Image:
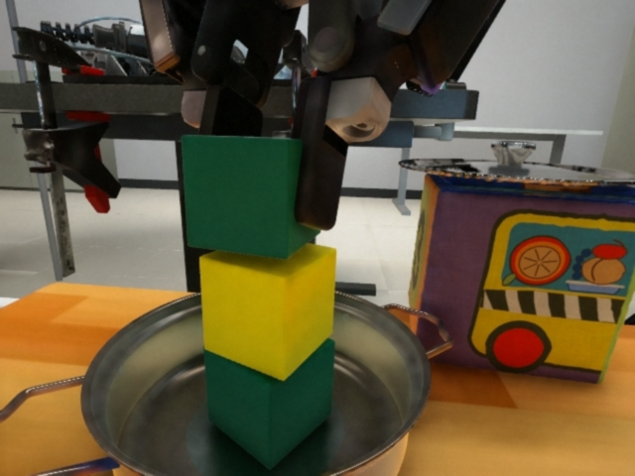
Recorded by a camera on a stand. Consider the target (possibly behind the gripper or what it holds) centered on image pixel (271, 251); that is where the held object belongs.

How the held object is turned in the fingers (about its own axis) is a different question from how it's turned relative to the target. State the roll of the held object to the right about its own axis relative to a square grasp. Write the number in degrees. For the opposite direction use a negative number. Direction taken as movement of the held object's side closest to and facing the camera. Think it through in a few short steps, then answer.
Across its lower end, its midline runs from (216, 234) to (306, 245)
Square in the fingers, that would run from (221, 232) to (302, 247)
So it's rolled about 11° to the right
Answer: 11

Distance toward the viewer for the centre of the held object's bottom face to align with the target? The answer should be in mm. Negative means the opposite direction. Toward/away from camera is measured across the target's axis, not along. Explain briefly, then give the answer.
Lower end at (259, 239), target at (271, 251)
Gap along the axis ≈ 3.1 mm
Pushed straight on, it lands at (259, 249)
Its miss has a component of 2.0 px away from the viewer
Scale that way ≈ 1.06 px/mm
Offset = 2.0 / 1.06 = 1.9 mm
Answer: 1.9

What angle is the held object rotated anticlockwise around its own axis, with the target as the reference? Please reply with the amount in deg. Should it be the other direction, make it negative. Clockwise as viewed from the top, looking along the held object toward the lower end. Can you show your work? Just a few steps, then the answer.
Across its lower end, its midline runs from (216, 234) to (306, 245)
Matched to the target, that would run from (222, 232) to (302, 247)
So it's rolled about 11° anticlockwise
Answer: 11

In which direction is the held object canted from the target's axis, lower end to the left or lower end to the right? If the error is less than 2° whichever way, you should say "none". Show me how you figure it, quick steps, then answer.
Lower end at (259, 239)
20 mm back along its center line: (259, 170)
If it were straight, that would be at (258, 171)
The difference has a component of 0.2 px to the right
At about 3.62 px/mm, that's 0.2 / 3.62 = 0.1 mm
Its top leans asin(0.1 / 20) = 0° that way
Answer: none

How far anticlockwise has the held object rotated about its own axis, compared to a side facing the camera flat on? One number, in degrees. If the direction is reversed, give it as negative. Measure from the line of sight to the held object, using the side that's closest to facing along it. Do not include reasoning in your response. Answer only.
-26

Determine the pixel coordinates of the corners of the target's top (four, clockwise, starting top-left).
(197, 256), (261, 233), (338, 247), (285, 278)

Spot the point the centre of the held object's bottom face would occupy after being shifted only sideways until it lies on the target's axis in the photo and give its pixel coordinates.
(271, 241)

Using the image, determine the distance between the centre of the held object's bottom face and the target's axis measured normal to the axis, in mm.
3.9
